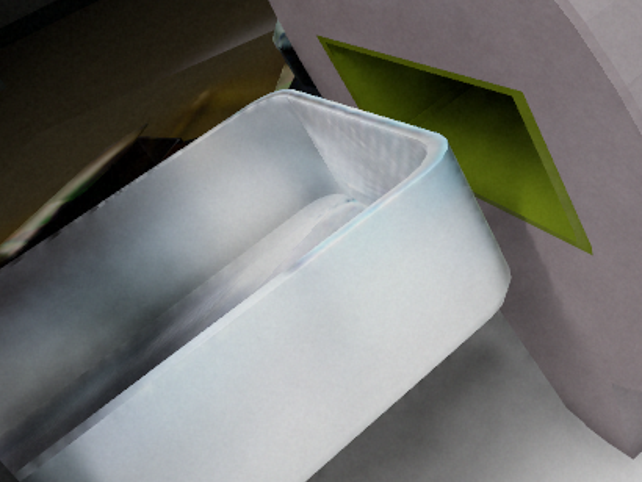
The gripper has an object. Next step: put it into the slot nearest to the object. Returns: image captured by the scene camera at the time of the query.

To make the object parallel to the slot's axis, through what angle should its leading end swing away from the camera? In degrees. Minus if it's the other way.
-4
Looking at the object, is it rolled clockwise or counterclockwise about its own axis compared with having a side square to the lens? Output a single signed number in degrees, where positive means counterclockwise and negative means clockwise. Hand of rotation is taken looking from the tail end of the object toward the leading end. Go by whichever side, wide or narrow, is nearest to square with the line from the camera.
-27
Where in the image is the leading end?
(388, 170)
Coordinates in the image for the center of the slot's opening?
(434, 128)
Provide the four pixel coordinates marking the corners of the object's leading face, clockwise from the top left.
(283, 86), (455, 138), (522, 277), (345, 190)
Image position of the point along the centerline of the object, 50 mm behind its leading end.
(144, 356)
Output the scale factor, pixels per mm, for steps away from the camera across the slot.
1.7
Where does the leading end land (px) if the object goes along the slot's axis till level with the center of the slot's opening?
(439, 130)
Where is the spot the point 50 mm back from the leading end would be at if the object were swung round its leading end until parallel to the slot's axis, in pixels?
(146, 354)
